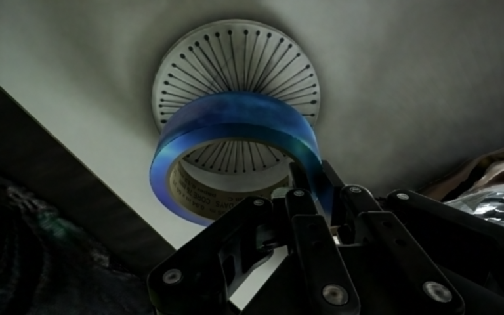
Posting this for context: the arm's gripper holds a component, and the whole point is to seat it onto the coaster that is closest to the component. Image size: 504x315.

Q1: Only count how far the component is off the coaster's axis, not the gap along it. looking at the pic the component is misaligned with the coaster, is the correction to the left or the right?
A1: to the right
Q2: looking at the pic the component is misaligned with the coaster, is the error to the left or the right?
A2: to the left
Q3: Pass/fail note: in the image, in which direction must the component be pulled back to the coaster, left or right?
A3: Right
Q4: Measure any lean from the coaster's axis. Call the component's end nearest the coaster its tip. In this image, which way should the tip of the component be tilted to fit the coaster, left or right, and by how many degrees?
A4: Left, 5 degrees
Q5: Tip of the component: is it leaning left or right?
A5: Right.
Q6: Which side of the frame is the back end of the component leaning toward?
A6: Left
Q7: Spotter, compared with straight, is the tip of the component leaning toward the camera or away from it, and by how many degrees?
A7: Toward the camera, 10°
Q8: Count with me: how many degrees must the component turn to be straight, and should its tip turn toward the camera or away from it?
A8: 10 degrees, away from the camera.
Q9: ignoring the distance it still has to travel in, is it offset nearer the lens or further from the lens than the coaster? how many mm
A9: further from the lens, 23 mm
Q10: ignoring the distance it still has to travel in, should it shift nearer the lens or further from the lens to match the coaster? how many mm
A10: nearer the lens, 23 mm
